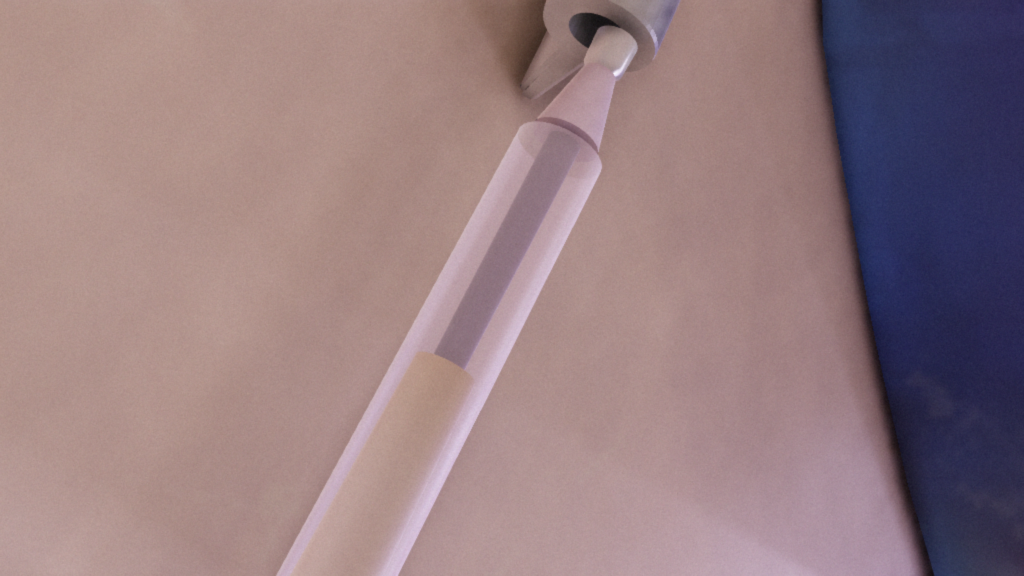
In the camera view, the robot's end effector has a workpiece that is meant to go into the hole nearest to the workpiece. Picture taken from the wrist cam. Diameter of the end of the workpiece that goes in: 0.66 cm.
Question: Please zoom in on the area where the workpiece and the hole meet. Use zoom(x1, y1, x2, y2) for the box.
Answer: zoom(420, 0, 750, 330)
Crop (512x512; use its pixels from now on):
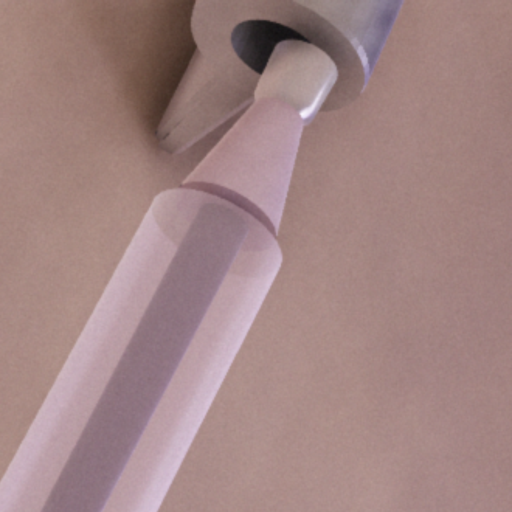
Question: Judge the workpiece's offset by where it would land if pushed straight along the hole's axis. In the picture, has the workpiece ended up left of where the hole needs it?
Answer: No
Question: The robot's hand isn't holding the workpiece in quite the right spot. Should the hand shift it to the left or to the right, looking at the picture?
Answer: It should shift it to the left.
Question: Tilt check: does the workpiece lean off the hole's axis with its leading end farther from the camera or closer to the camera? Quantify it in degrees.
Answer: farther, 1°
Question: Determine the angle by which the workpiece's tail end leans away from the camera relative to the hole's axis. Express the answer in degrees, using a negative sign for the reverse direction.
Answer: -1
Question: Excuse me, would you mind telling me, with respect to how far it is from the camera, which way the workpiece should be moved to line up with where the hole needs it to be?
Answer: Farther from the camera
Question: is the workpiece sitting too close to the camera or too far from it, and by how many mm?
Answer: too close to the camera, 2.0 mm
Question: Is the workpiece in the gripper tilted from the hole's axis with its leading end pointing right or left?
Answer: right
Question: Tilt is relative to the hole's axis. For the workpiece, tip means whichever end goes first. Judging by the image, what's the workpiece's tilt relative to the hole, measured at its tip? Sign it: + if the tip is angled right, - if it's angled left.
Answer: 2°
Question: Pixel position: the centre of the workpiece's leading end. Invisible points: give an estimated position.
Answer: (305, 63)
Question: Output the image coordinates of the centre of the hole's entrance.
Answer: (276, 53)
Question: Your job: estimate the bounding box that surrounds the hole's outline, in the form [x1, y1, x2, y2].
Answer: [230, 19, 323, 85]
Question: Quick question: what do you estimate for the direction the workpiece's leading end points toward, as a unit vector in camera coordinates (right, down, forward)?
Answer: [0.43, -0.83, 0.35]
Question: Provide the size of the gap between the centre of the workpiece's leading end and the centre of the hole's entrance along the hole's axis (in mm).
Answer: 1.1 mm
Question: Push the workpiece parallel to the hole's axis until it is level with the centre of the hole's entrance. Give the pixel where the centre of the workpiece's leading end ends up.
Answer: (310, 52)
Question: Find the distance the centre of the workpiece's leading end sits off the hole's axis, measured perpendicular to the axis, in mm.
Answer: 3.0 mm
